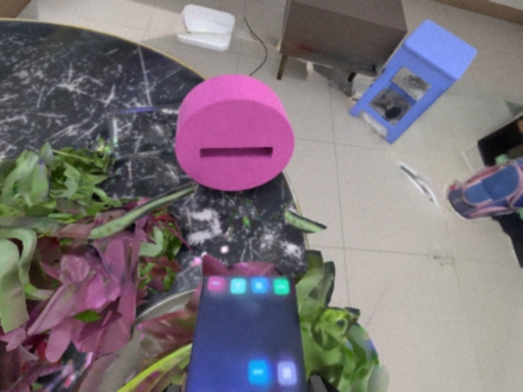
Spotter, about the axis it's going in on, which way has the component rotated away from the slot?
Counterclockwise
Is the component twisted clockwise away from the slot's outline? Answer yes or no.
No
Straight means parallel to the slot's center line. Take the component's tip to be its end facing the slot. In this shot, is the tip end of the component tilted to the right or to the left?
It's tilted to the right.
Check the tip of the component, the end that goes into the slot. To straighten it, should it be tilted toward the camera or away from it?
Toward the camera
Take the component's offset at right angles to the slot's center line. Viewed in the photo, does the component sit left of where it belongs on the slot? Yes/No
Yes
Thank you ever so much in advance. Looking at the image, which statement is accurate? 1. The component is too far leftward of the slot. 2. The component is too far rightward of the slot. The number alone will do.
1
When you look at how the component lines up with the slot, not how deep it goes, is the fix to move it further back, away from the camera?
No
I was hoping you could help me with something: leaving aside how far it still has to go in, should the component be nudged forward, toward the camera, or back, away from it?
forward
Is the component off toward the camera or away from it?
away
